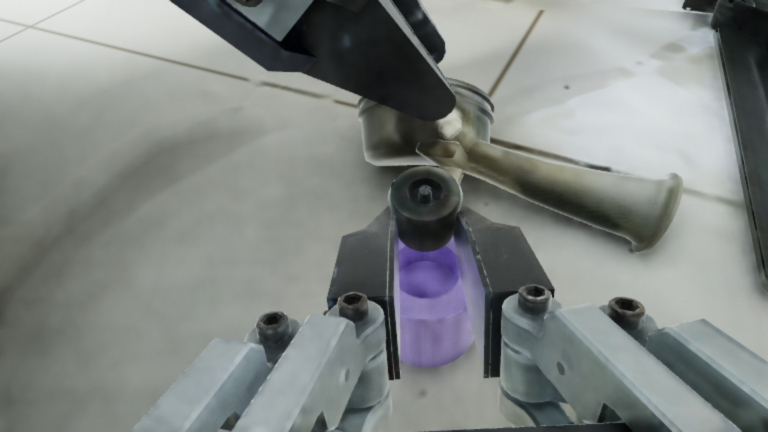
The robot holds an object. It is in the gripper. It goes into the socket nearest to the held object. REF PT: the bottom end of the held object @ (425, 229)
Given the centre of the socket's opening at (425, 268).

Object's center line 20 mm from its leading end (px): (425, 189)
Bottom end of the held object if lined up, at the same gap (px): (424, 235)
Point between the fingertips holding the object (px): (423, 211)
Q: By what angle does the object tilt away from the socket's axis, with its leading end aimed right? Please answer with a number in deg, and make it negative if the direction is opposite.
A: -1
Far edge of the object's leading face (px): (424, 206)
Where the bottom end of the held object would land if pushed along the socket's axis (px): (425, 261)
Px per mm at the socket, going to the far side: 2.5
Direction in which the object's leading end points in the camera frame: [0.07, 0.57, 0.82]
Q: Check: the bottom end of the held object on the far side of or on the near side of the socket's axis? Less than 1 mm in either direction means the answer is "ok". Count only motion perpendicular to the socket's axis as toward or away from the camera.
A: Far side
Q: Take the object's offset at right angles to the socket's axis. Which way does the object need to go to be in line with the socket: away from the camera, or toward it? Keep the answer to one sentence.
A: It needs to go toward the camera.
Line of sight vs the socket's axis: 35 degrees
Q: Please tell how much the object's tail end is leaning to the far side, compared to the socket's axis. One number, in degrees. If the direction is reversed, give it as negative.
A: -7
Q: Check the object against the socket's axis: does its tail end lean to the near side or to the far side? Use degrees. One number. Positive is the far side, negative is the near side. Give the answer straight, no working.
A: -7
